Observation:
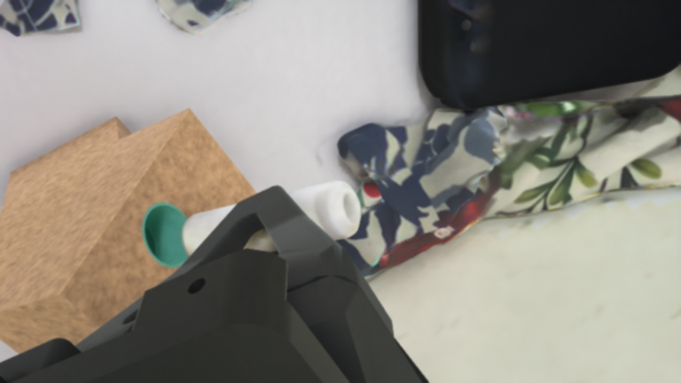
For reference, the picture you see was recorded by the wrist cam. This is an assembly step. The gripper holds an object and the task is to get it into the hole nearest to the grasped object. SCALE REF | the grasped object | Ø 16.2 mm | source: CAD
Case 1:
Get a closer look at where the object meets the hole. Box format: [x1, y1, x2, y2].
[70, 100, 340, 370]
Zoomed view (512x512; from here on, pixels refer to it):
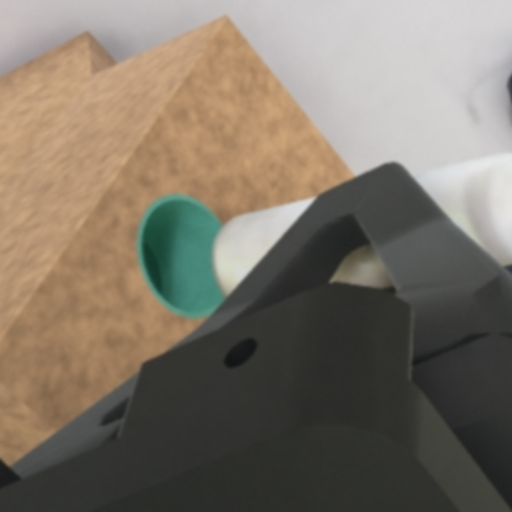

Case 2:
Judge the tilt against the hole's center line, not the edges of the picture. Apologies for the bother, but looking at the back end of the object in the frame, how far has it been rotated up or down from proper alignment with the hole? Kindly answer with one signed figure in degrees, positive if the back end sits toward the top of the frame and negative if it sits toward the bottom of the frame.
-4°

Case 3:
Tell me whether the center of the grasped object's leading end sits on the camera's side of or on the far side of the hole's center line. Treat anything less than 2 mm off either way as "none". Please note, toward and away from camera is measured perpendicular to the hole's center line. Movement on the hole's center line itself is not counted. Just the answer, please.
Far side

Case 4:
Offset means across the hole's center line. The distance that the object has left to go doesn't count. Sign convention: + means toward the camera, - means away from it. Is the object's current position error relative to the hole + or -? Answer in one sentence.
The error is -.
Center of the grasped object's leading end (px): (237, 265)
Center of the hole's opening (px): (187, 255)
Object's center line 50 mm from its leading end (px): (487, 212)
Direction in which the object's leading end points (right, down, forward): [-0.85, 0.19, 0.48]
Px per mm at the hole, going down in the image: 6.1
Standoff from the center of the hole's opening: 3.1 mm
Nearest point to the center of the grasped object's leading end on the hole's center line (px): (200, 251)
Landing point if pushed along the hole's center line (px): (224, 269)
